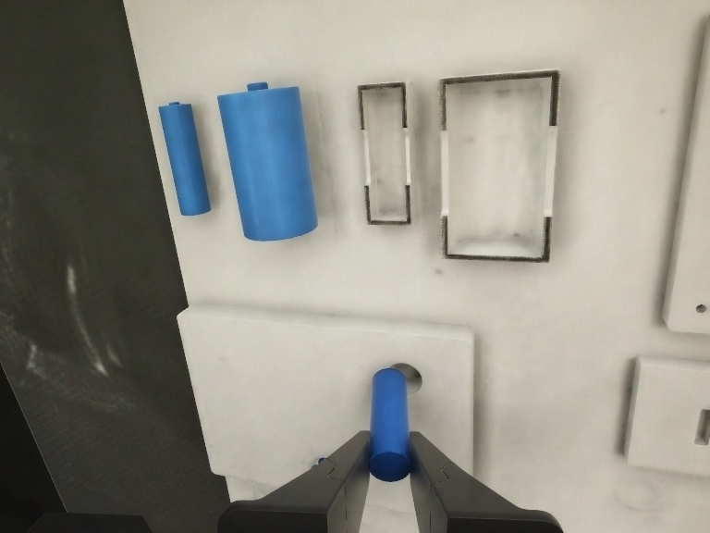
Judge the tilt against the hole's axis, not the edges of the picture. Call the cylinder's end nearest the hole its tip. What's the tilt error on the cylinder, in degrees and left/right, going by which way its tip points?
15.3° left
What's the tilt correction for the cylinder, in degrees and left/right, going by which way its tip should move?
15.3° right
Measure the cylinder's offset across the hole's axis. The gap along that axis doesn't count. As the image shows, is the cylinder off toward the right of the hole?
No
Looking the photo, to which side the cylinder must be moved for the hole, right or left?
Right
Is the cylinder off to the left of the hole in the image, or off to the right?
It's off to the left.
